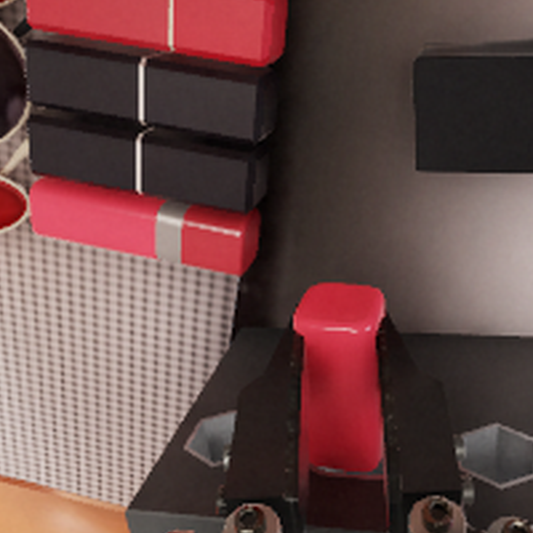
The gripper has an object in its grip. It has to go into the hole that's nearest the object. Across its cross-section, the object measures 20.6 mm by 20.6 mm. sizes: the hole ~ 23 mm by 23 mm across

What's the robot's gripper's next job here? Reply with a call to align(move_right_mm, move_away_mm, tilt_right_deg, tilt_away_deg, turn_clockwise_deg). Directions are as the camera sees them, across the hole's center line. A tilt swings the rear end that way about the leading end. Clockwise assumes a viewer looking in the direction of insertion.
align(2.9, 0.0, -1, 4, -4)
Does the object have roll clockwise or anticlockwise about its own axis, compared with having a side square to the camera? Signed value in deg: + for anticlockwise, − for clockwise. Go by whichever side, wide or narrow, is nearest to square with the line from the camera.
-16
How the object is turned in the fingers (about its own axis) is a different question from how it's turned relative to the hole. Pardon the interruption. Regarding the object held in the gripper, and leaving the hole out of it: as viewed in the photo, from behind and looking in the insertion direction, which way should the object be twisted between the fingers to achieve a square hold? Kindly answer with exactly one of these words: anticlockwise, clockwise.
anticlockwise
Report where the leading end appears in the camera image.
(347, 442)
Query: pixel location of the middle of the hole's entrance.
(358, 444)
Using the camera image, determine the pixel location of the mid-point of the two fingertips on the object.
(340, 313)
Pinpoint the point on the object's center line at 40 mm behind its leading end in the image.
(340, 322)
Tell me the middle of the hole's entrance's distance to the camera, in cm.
18.9 cm
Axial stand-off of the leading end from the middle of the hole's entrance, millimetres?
1.1 mm
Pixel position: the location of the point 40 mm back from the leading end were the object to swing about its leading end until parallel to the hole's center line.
(337, 316)
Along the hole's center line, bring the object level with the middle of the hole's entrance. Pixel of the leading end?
(347, 445)
